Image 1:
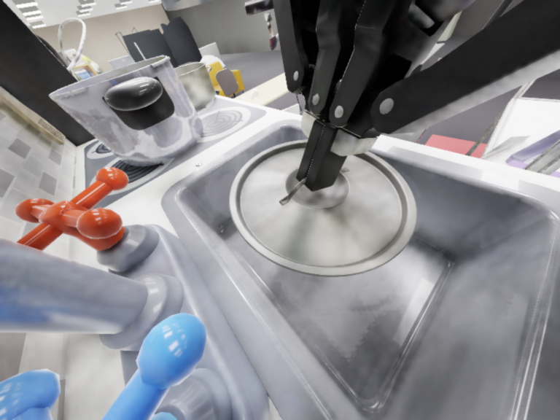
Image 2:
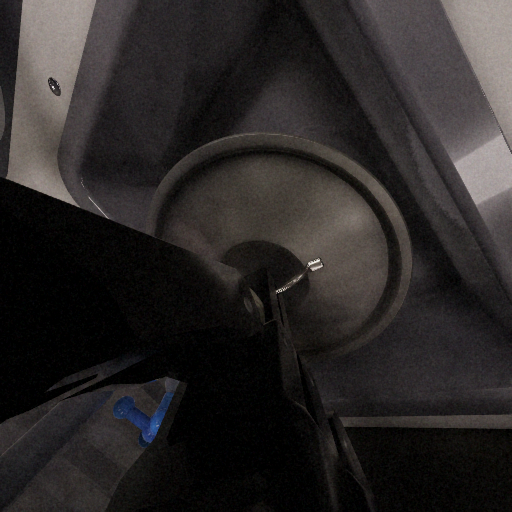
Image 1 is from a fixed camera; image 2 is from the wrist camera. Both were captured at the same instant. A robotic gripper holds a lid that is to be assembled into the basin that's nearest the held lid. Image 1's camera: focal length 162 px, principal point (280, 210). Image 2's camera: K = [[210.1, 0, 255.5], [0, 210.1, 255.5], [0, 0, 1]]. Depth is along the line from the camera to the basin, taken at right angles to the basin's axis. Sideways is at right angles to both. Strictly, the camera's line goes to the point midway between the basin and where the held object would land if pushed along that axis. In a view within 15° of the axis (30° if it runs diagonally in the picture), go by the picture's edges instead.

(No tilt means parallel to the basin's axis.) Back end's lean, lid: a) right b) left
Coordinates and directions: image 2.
a
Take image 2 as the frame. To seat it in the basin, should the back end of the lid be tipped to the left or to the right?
left
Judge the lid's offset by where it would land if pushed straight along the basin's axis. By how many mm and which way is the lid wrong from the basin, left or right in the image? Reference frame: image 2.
2.3 mm right
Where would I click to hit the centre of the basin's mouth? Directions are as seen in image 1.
(312, 199)
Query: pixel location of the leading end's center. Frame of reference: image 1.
(315, 193)
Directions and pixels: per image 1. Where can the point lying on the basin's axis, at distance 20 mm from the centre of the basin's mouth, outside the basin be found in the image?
(311, 179)
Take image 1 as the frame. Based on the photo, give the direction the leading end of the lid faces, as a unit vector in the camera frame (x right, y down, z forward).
[0.05, 0.61, 0.79]
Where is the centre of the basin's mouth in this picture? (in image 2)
(264, 262)
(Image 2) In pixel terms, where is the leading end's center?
(264, 271)
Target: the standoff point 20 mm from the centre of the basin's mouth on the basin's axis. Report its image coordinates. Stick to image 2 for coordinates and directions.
(251, 283)
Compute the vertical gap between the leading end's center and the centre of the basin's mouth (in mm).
6.8 mm
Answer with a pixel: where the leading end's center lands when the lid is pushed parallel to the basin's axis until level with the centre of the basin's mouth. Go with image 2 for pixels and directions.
(268, 264)
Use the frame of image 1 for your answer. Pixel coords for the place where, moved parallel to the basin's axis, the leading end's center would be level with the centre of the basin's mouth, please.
(315, 199)
